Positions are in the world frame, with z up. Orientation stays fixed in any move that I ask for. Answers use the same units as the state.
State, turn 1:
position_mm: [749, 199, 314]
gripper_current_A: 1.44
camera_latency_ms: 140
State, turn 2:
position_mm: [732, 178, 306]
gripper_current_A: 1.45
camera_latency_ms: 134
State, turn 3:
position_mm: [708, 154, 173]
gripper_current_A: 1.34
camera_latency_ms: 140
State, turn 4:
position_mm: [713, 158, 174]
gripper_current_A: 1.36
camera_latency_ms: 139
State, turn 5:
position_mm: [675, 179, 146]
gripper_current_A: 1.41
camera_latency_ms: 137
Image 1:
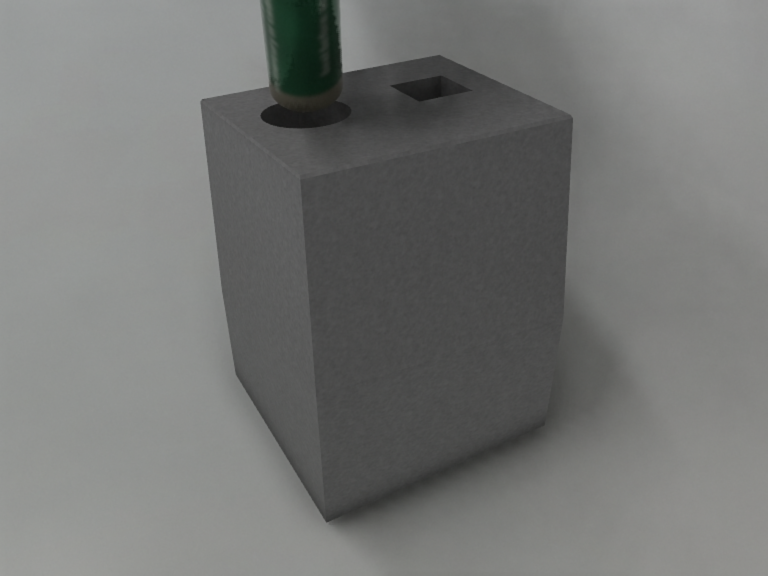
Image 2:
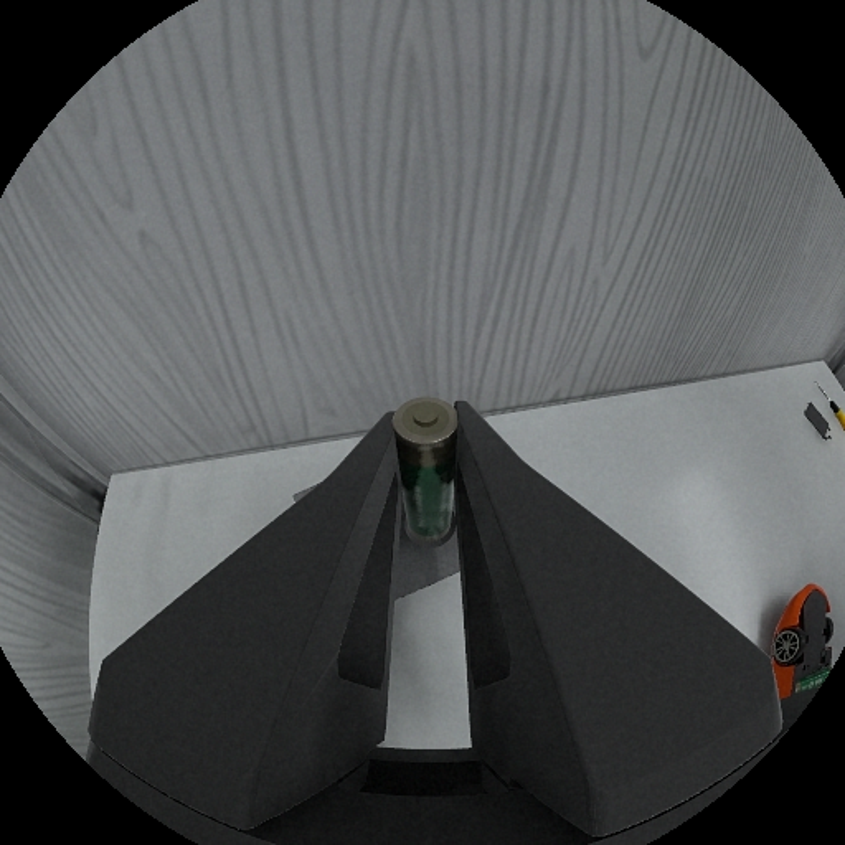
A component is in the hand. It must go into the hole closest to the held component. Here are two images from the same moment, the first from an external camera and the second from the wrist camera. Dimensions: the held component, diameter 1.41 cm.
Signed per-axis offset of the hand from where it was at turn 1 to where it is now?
[-74, -20, -168]
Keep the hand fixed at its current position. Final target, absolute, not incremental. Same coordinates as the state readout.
[675, 179, 146]
